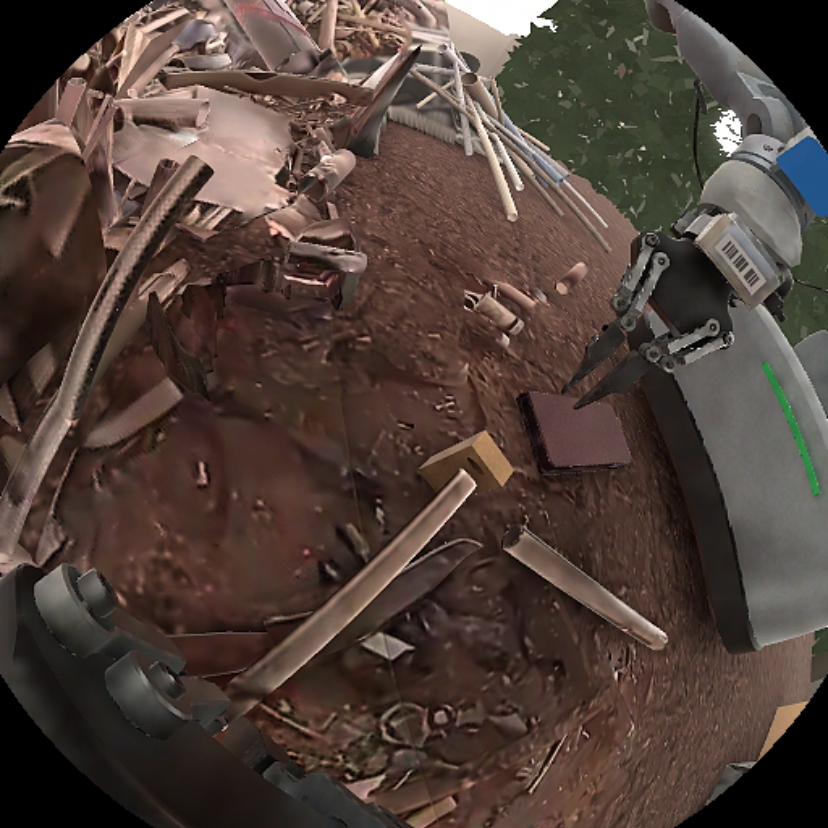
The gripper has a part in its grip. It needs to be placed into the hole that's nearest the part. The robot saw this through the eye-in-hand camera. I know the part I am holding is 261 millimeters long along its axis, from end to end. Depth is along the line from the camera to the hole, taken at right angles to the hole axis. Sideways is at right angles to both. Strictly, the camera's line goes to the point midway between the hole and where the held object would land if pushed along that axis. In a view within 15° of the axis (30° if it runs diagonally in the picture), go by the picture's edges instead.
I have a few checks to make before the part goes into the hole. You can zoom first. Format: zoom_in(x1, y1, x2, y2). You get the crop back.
zoom_in(360, 420, 530, 590)
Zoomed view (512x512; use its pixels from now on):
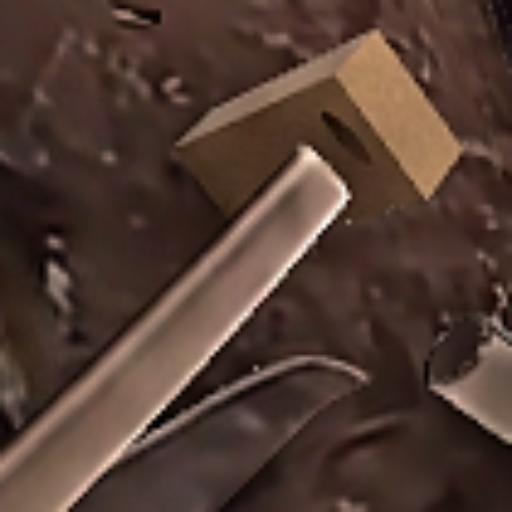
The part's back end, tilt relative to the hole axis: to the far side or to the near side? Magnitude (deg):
1° to the near side
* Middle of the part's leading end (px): x=325, y=171
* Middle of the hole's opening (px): x=346, y=138
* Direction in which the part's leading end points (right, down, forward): [0.62, -0.47, 0.63]
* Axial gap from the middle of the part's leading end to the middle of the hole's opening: 10 mm
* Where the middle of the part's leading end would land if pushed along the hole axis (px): x=352, y=139
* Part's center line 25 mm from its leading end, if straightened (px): x=249, y=256
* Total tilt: 1°
